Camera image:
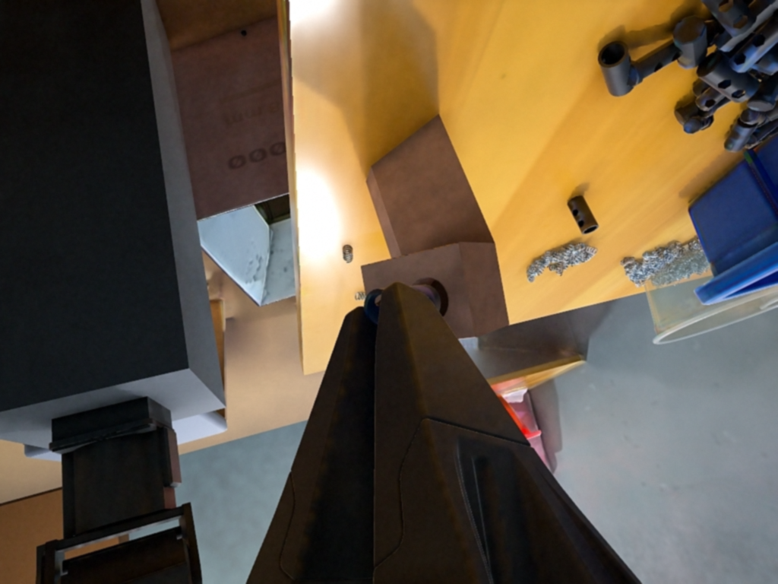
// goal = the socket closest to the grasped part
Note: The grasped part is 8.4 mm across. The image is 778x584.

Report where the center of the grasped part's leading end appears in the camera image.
(426, 302)

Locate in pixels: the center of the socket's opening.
(427, 300)

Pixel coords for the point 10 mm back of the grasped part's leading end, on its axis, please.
(401, 305)

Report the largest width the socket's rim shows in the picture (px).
47

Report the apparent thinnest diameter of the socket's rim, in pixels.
40

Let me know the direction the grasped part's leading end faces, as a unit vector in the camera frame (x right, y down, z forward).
[0.63, -0.06, 0.77]

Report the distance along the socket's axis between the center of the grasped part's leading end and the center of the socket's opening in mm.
4.9 mm

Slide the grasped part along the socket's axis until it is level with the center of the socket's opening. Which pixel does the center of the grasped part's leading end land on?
(436, 300)

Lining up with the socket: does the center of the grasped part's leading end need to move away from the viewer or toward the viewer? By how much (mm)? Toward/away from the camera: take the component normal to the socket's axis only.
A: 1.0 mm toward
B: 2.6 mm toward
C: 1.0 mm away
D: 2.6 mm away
D

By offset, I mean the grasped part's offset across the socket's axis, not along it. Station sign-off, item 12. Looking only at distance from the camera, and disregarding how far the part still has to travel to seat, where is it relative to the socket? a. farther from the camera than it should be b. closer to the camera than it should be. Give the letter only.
b

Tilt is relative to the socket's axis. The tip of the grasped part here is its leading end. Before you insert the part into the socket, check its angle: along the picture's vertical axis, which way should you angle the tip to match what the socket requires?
Up

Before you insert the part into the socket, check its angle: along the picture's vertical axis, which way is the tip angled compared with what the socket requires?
Down

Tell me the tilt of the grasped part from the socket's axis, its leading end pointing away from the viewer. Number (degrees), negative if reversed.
-4.7
